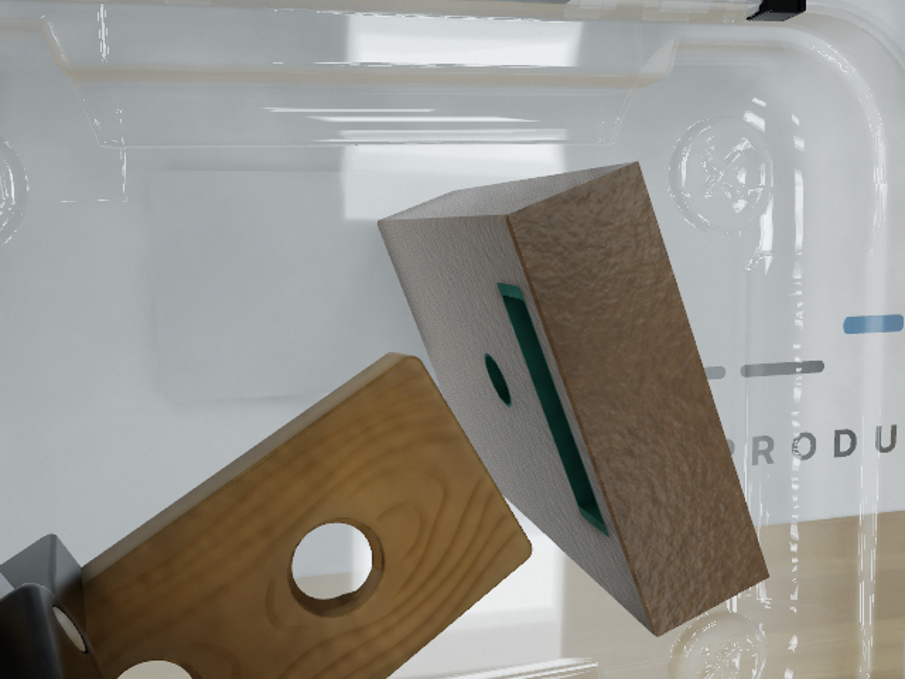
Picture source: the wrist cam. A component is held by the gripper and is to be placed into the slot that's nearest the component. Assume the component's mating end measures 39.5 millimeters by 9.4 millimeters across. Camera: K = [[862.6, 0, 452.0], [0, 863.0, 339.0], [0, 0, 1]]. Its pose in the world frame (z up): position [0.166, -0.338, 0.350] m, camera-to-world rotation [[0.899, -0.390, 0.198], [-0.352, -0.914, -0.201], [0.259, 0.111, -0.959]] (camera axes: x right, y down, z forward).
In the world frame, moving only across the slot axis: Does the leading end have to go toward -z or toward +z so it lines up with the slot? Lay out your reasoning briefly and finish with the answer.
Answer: Move toward the bottom of the picture ≈ -0.2 mm, along [0.00, -0.95, 0.33]
Move away from the viewer ≈ 3.3 mm, along [0.00, -0.33, -0.95]
z: -0.2 × 0.33 + 3.3 × -0.95 = -3.2 mm
Answer: -z

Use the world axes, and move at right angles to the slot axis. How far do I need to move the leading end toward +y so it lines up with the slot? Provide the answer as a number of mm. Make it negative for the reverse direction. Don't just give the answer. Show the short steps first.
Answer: Move toward the bottom of the picture ≈ -0.2 mm, along [0.00, -0.95, 0.33]
Move away from the viewer ≈ 3.3 mm, along [0.00, -0.33, -0.95]
y: -0.2 × -0.95 + 3.3 × -0.33 = -0.9 mm
Answer: -0.9

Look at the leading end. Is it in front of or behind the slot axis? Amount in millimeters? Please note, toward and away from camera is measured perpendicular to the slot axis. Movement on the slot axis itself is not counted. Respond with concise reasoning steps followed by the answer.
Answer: Leading end at (467, 450), slot at (552, 409)
Gap along the axis ≈ 16.6 mm
Pushed straight in, it lands at (558, 408)
Its miss has a component of 5.5 px toward the viewer
Scale that way ≈ 1.64 px/mm
Offset = 5.5 / 1.64 = 3.4 mm
Answer: 3.4 mm in front

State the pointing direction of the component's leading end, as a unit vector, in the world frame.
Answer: [0.97, 0.17, -0.15]

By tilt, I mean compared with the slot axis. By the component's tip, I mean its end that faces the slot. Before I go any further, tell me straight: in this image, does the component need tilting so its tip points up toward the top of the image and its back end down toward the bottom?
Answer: No

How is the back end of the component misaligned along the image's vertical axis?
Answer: Tilted down

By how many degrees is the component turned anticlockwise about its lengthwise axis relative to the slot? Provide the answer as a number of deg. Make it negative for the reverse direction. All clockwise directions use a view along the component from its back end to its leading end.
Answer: -1

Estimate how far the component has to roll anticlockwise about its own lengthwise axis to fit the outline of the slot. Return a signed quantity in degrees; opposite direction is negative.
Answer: 1

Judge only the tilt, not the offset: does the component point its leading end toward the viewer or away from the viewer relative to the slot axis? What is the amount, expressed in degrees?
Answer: 5 degrees away

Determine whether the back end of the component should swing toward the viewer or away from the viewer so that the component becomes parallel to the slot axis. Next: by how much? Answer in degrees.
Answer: 5 degrees away

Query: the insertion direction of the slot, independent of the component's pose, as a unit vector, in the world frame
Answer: [1.00, 0.00, 0.00]

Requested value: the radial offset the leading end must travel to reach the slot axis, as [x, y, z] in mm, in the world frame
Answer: [0.0, -0.9, -3.2]

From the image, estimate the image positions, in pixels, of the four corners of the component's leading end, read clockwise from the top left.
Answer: (395, 346), (417, 350), (538, 552), (511, 536)

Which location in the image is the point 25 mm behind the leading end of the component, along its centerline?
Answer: (340, 548)

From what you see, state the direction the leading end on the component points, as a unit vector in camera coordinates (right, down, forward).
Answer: [0.77, -0.55, 0.30]

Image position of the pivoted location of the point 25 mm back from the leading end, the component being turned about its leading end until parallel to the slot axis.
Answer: (322, 517)

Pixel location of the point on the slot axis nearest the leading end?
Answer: (464, 450)

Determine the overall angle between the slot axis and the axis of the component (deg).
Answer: 13
